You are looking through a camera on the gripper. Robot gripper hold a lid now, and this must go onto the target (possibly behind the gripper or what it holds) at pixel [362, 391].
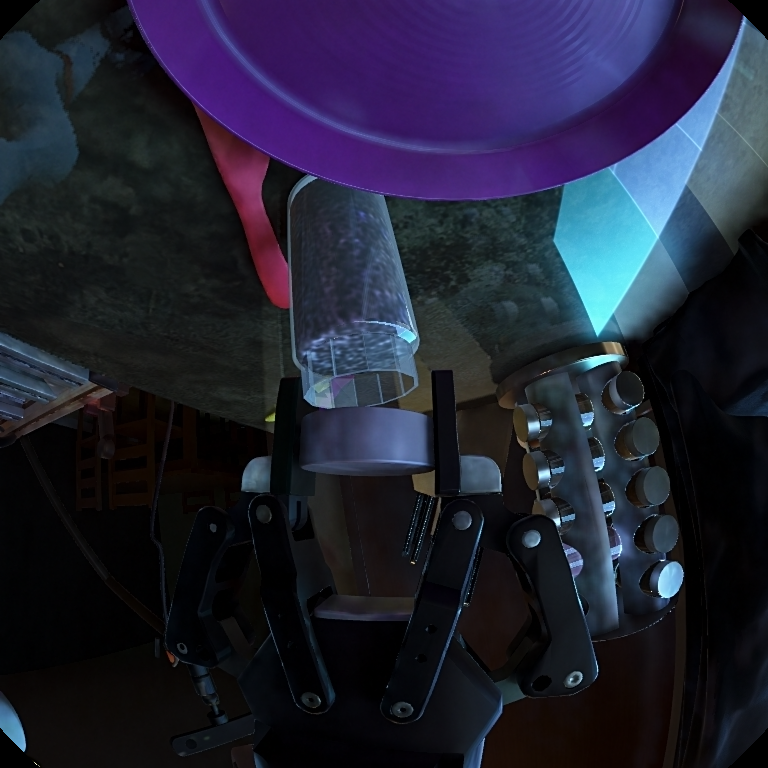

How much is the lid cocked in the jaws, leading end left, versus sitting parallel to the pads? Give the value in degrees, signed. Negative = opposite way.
0

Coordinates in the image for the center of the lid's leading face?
[368, 424]

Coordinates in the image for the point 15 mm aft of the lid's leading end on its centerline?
[367, 470]

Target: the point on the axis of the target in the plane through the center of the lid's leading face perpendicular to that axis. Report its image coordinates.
[366, 420]

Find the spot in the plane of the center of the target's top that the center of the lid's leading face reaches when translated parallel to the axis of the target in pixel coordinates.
[364, 396]

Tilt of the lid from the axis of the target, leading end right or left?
Right

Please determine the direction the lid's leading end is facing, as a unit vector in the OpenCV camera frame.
[0.01, -0.94, 0.34]

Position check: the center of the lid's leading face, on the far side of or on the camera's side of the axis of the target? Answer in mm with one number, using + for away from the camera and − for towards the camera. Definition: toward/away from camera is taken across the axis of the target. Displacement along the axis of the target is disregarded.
+5
